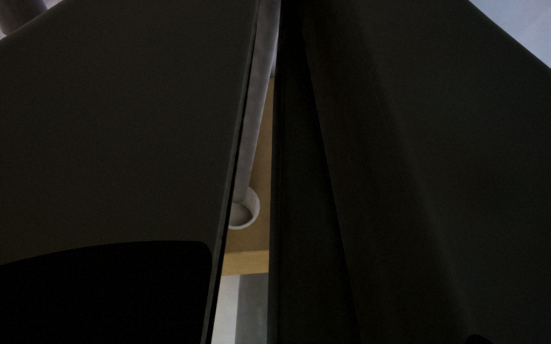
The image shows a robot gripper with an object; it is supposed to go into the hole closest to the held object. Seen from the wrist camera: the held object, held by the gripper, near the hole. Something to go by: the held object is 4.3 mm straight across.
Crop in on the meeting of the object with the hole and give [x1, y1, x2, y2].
[180, 130, 310, 260]
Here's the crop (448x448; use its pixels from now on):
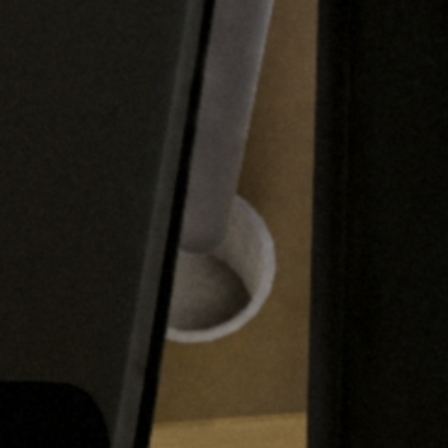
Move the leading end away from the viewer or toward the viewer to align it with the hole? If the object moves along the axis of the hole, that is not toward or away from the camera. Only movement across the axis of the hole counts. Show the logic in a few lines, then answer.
Leading end at [196, 223], hole at [189, 260]
Gap along the axis ≈ 0.9 mm
Pushed straight in, it lands at [195, 227]
Its miss has a component of 33.0 px away from the viewer
Scale that way ≈ 14.15 px/mm
Offset = 33.0 / 14.15 = 2.3 mm
So: toward
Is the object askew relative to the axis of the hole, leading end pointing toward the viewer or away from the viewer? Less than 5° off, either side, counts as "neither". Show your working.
Leading end at [196, 223]
20 mm back along its center line: [215, 96]
If it were straight, that would be at [209, 103]
The difference has a component of 7.4 px away from the viewer
At about 15.9 px/mm, that's 7.4 / 15.9 = 0.5 mm
Its rear end leans asin(0.5 / 20) = 1° that way, so its leading end points toward the viewer
So: neither
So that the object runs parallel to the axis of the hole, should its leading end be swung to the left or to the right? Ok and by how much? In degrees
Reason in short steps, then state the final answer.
Leading end at [196, 223]
20 mm back along its center line: [215, 96]
If it were straight, that would be at [209, 103]
The difference has a component of 5.9 px to the right
At about 17.47 px/mm, that's 5.9 / 17.47 = 0.3 mm
Its rear end leans asin(0.3 / 20) = 1° that way, so its leading end points to the left
So: right, 1°
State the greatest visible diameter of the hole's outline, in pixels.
149 px
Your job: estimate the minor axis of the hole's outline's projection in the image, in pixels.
139 px
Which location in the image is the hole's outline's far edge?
[197, 191]
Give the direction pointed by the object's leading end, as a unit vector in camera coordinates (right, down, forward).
[-0.11, 0.40, 0.91]
